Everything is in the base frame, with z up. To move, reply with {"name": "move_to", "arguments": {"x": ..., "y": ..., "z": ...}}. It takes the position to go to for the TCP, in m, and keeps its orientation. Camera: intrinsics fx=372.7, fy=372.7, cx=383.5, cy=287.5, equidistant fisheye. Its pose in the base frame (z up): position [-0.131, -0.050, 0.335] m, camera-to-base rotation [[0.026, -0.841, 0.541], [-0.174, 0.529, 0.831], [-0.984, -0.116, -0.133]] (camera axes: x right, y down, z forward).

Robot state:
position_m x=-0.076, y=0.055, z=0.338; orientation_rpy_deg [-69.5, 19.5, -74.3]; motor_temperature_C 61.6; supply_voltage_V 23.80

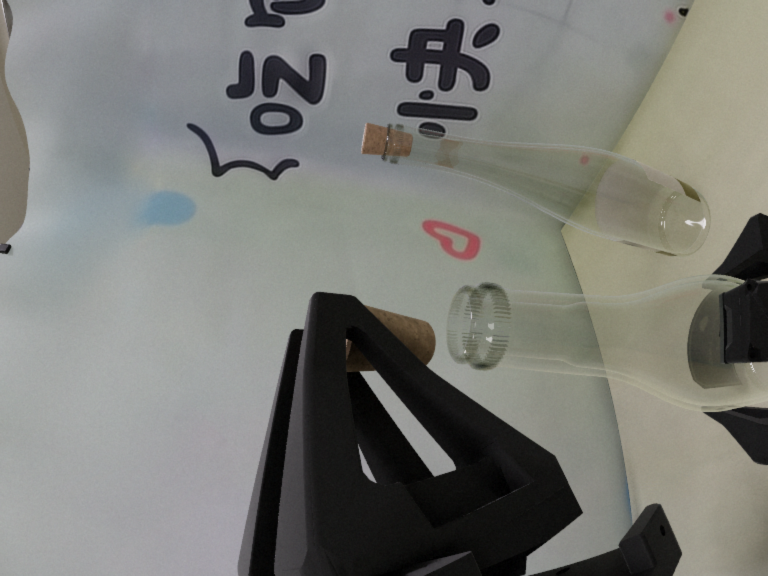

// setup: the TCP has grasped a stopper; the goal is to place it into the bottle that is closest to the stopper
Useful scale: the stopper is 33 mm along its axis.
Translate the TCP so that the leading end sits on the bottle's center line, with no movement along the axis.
{"name": "move_to", "arguments": {"x": -0.069, "y": 0.050, "z": 0.338}}
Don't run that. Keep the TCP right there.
{"name": "move_to", "arguments": {"x": -0.076, "y": 0.055, "z": 0.338}}
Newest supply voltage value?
23.80 V
